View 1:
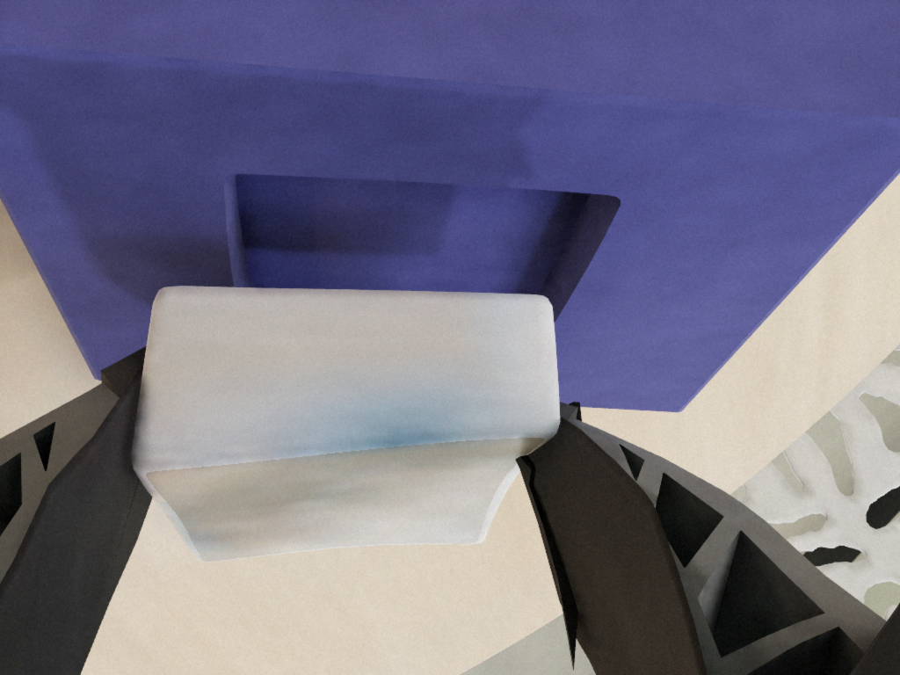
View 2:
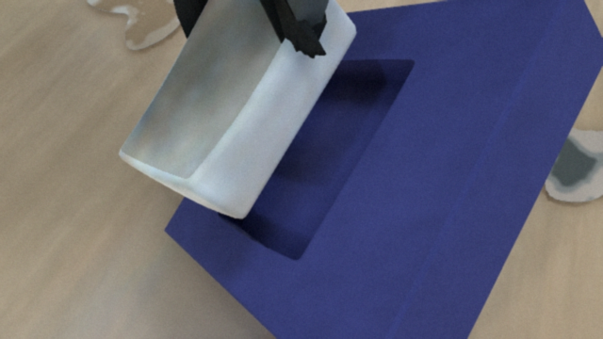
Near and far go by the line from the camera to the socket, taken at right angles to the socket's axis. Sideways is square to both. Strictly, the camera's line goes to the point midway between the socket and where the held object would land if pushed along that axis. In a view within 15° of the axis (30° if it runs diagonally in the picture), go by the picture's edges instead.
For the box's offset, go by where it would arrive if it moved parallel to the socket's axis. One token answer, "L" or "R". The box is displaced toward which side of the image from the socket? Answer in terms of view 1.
L
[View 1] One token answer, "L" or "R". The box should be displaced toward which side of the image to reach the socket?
R
